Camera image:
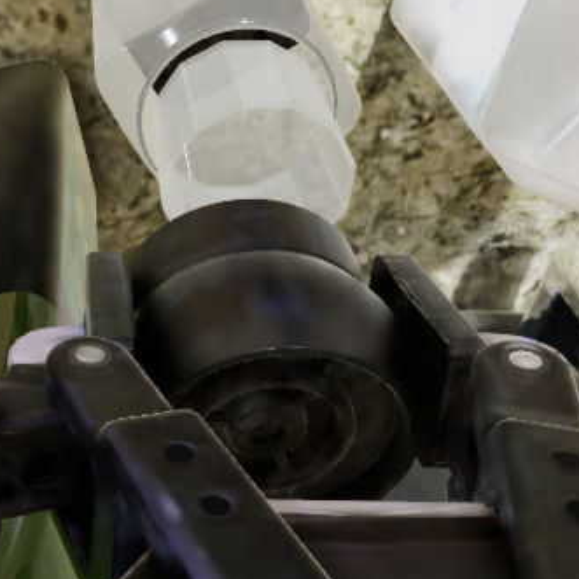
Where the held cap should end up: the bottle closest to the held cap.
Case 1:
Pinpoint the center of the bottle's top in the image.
[257, 188]
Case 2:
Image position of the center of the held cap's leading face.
[235, 298]
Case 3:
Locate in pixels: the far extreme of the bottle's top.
[276, 261]
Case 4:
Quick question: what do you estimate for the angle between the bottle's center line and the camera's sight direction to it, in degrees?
33
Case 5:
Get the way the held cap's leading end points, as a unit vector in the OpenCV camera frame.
[0.00, -0.63, 0.78]
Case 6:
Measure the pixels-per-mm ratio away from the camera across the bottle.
3.9
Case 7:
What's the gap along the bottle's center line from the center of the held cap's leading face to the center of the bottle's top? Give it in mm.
28.6 mm
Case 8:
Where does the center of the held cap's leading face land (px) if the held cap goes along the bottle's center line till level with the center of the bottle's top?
[217, 217]
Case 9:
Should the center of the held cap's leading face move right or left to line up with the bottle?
Right
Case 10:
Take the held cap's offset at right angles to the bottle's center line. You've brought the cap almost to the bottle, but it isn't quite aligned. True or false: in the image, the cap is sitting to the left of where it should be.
True
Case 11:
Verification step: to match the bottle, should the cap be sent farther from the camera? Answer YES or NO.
NO
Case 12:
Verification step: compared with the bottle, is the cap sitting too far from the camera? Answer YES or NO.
YES
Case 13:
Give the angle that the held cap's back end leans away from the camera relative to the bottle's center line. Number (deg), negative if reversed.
2
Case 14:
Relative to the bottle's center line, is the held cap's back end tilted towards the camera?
No
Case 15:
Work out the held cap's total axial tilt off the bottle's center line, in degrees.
2
